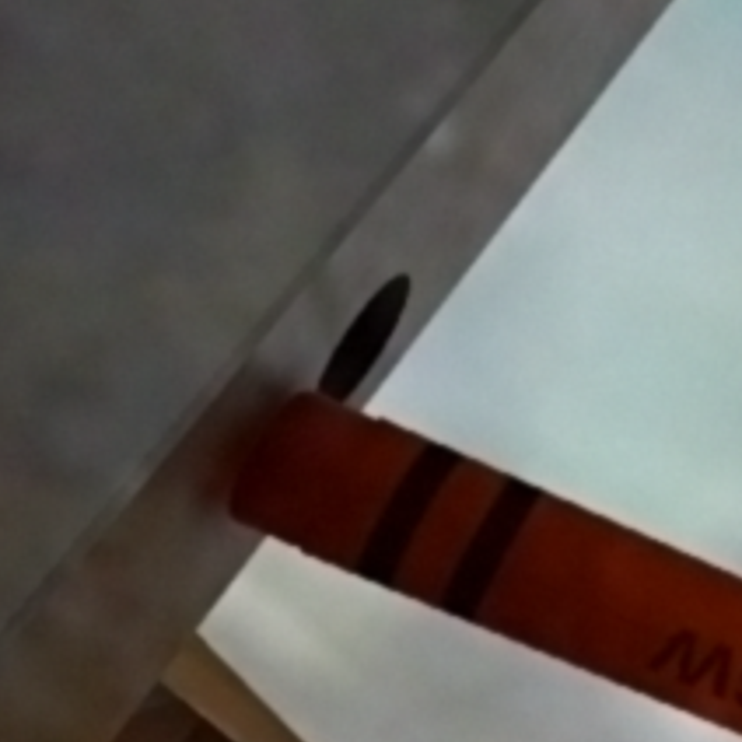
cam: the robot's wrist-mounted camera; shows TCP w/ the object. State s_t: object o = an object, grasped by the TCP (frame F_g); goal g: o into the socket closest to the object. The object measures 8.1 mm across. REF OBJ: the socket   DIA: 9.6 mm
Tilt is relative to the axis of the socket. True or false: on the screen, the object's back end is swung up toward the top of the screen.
True
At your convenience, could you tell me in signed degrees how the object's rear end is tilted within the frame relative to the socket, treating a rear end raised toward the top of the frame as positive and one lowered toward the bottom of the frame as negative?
+2°
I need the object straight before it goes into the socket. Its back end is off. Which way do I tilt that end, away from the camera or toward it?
Toward the camera.
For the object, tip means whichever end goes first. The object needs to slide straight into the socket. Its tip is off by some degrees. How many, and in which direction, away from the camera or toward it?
2 degrees, toward the camera.
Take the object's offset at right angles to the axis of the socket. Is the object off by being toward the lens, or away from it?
Toward the lens, 7.1 mm.
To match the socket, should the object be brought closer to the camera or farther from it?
Farther
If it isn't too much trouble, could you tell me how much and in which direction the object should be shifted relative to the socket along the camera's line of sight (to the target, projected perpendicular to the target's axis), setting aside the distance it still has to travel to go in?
7.1 mm away from the camera
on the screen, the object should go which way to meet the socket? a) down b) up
b
